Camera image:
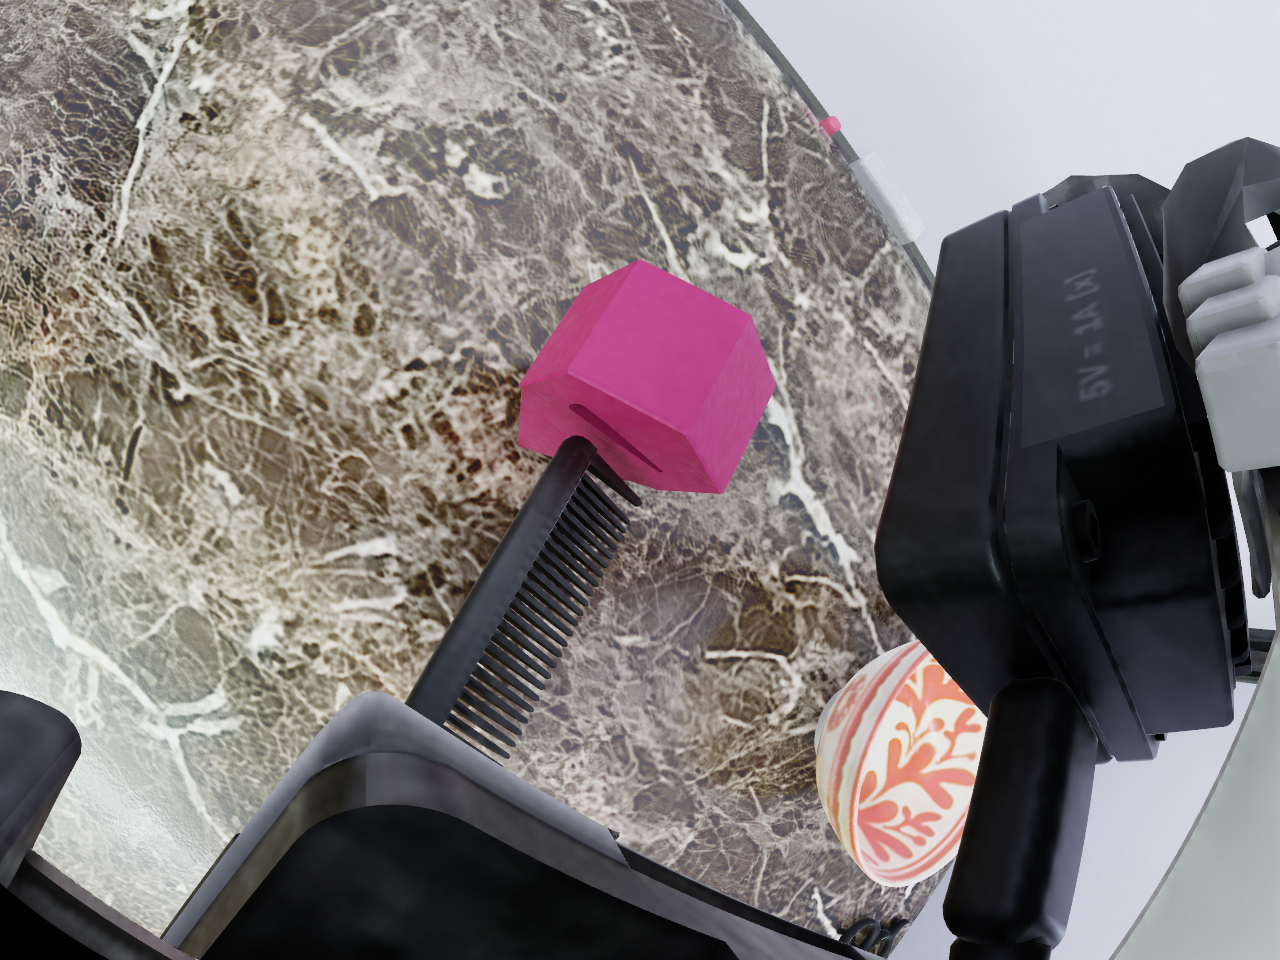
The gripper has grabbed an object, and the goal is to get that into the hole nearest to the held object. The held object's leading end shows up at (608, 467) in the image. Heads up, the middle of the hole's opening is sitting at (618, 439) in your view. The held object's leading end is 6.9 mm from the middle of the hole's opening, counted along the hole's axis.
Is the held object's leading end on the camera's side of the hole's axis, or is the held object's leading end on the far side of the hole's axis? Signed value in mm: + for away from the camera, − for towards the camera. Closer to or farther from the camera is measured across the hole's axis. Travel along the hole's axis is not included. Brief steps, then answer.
Leading end at (608, 467), hole at (618, 439)
Gap along the axis ≈ 6.9 mm
Pushed straight in, it lands at (622, 443)
Its miss has a component of 2.0 px away from the camera
Scale that way ≈ 1.24 px/mm
Offset = 2.0 / 1.24 = 1.6 mm
Answer: +1.6
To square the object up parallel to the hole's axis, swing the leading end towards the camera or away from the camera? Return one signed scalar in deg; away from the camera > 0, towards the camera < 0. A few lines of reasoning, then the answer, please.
If it were straight, the object would be seen about 75° from end-on
It's seen about 52° from end-on
Its tail end leans 75 - 52 = 23° towards the camera, so its leading end points away from the camera
Answer: -23
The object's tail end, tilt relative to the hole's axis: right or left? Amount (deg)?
Right, 1 degree
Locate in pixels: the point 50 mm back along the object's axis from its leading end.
(513, 645)
